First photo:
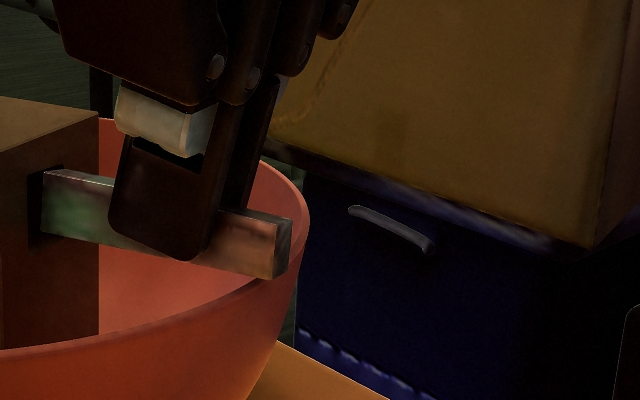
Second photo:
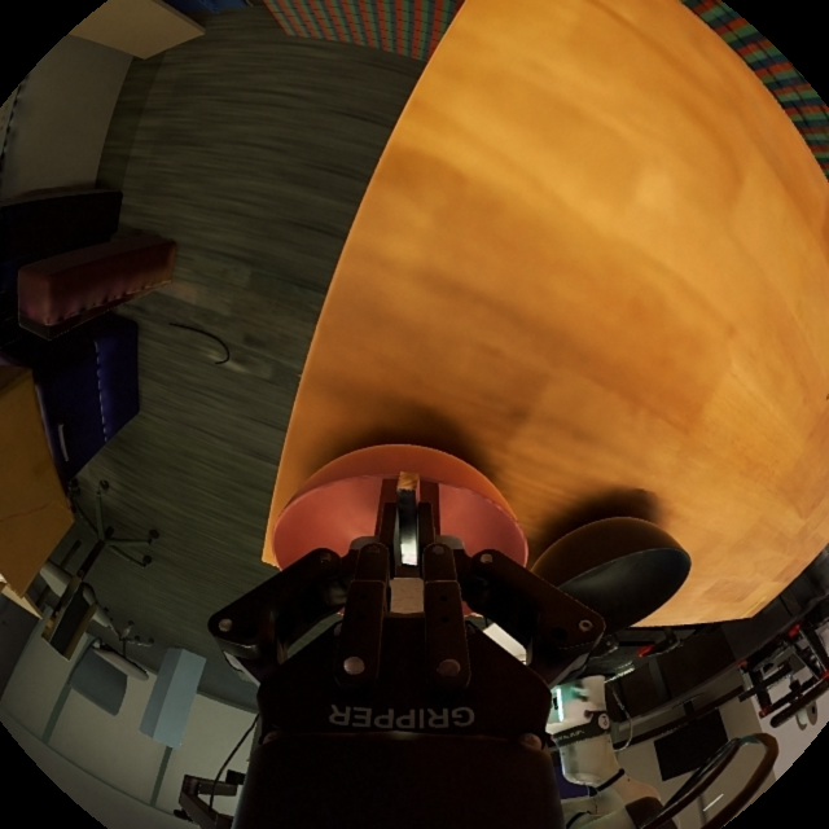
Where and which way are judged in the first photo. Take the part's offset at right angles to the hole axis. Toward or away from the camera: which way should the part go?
Away from the camera

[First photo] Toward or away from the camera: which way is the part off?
Toward the camera

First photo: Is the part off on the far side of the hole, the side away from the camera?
No

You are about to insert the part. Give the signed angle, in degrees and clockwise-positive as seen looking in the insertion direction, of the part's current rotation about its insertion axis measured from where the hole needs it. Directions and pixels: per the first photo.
+6°

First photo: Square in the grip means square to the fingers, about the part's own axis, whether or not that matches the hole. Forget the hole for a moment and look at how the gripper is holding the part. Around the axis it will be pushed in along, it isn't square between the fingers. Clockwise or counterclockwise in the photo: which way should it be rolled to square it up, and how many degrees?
counterclockwise, 8 degrees

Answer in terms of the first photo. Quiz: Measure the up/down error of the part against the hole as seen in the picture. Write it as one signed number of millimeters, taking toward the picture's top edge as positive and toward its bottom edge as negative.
+2.5 mm

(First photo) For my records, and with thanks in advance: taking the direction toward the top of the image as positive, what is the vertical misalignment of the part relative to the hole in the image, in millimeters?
+2.5 mm
